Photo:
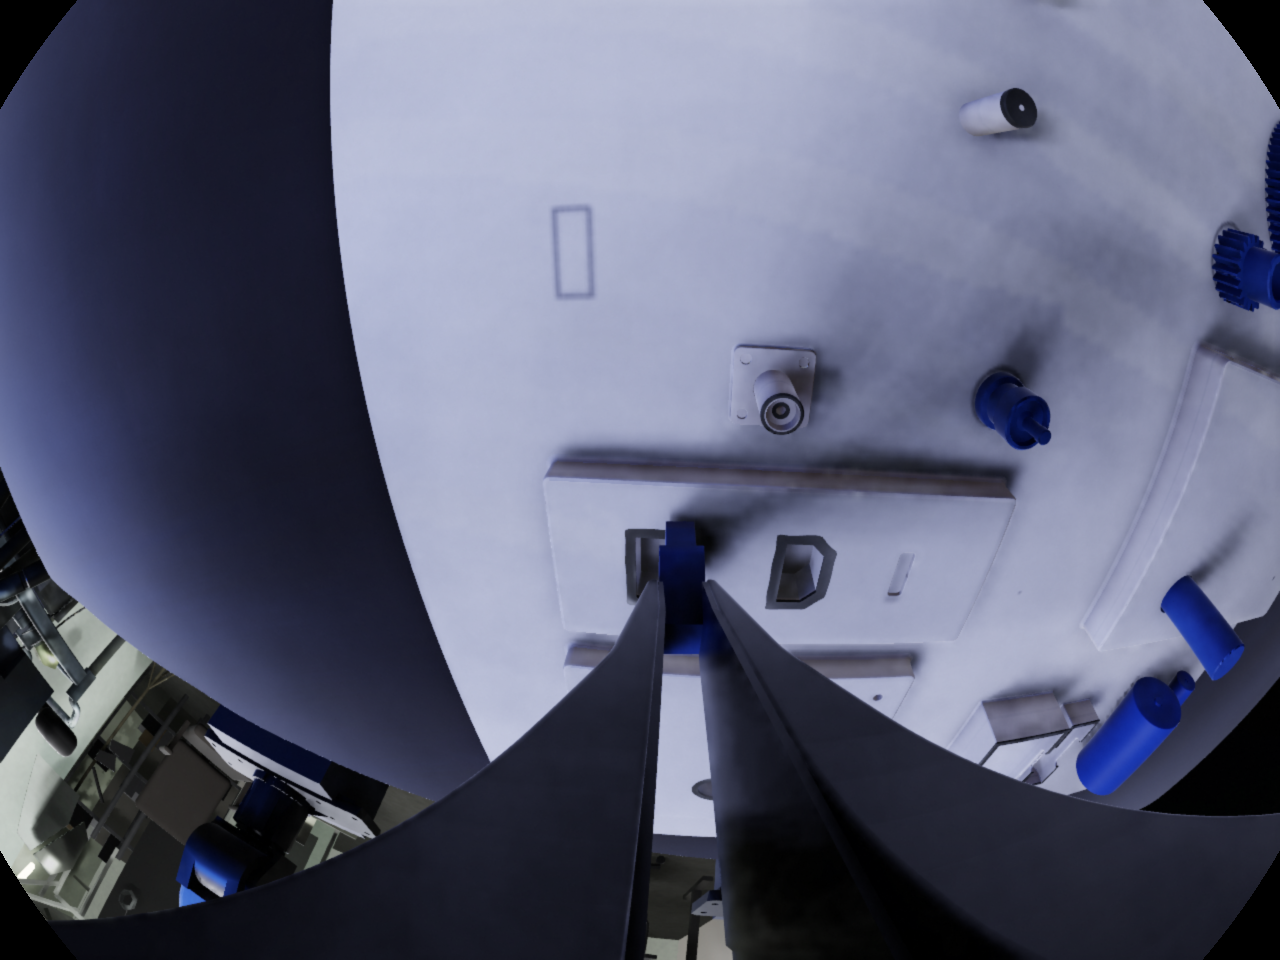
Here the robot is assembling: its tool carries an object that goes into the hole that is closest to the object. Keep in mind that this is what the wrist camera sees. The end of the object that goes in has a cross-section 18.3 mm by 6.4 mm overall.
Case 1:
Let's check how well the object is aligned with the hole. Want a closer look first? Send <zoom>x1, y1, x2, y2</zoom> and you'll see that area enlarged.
<zoom>550, 440, 770, 660</zoom>
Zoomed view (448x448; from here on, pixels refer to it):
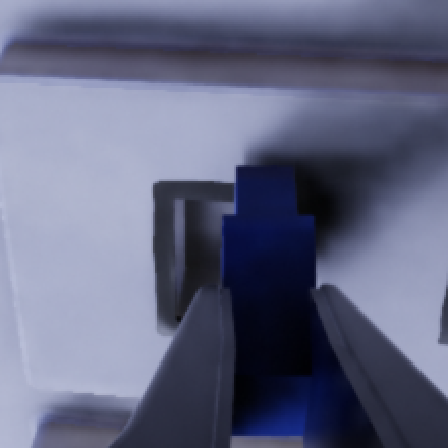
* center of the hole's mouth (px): [204, 264]
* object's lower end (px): [262, 227]
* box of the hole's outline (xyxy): [172, 197, 237, 325]
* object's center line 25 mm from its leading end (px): [267, 398]
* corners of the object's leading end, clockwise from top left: [235, 165], [294, 166], [285, 283], [232, 283]
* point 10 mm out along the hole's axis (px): [195, 320]
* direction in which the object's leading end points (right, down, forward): [0.03, -0.56, 0.83]
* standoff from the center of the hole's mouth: 1 mm
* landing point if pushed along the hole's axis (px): [262, 221]

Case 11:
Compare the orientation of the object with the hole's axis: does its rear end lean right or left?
right

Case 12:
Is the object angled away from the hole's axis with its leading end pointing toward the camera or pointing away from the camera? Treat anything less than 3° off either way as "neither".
toward

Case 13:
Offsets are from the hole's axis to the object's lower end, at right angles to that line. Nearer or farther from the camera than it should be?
nearer

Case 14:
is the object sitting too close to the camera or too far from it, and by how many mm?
too close to the camera, 8 mm

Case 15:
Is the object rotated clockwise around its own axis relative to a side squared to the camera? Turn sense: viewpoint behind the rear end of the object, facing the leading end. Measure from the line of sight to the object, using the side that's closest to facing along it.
yes
